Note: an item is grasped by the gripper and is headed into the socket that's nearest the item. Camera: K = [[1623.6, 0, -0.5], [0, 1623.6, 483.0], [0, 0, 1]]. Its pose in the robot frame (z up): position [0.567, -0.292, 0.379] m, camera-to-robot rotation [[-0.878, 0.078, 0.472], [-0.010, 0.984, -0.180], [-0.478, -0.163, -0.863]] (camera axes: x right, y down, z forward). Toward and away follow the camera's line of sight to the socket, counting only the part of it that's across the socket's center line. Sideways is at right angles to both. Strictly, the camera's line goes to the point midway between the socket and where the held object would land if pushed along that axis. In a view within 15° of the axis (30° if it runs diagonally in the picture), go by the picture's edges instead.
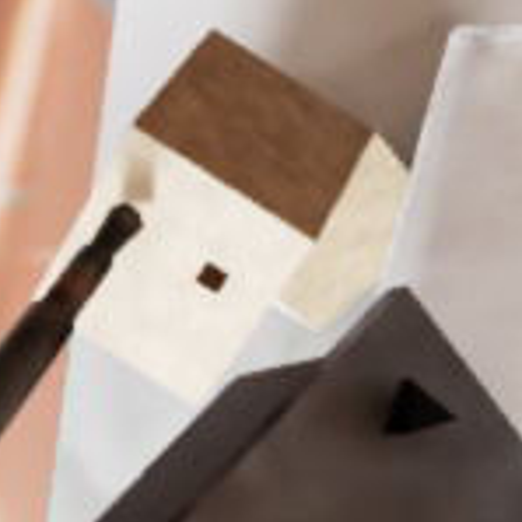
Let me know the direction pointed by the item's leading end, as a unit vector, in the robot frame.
[0.06, -0.63, -0.77]
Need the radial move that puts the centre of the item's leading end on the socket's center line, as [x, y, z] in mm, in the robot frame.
[2.9, 1.9, -1.8]
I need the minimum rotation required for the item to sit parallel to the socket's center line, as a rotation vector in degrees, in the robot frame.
[-3, 3, -3]
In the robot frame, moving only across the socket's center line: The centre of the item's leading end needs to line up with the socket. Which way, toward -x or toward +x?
+x
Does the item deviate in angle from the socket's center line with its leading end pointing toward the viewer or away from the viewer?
Away
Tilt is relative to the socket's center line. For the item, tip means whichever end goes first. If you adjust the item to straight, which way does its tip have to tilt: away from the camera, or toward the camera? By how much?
Toward the camera, 5 degrees
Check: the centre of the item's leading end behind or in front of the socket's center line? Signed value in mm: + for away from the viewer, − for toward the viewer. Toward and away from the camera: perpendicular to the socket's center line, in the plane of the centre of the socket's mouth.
-4
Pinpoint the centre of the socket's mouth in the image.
(124, 221)
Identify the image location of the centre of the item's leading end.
(124, 219)
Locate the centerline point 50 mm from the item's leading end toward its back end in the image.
(43, 330)
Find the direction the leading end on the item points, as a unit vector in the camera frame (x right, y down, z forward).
[0.32, -0.49, 0.81]
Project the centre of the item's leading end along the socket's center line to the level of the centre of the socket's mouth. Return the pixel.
(133, 206)
